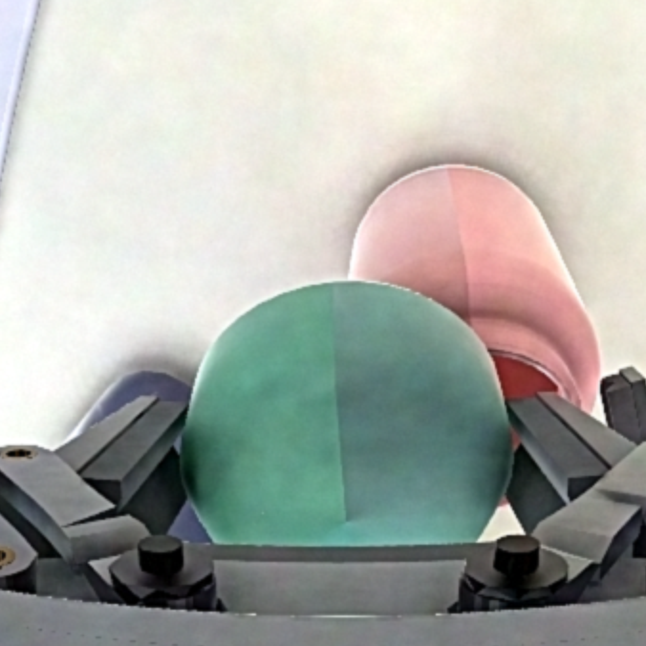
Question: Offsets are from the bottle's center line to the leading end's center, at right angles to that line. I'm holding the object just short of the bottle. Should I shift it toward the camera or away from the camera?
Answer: I should shift it away from the camera.
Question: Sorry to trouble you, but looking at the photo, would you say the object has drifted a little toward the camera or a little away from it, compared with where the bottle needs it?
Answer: toward
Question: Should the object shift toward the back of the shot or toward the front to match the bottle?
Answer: Toward the back
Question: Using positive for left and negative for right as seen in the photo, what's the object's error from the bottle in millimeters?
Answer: +32.0 mm
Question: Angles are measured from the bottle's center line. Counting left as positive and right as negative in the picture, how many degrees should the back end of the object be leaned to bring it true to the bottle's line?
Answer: 4.5°
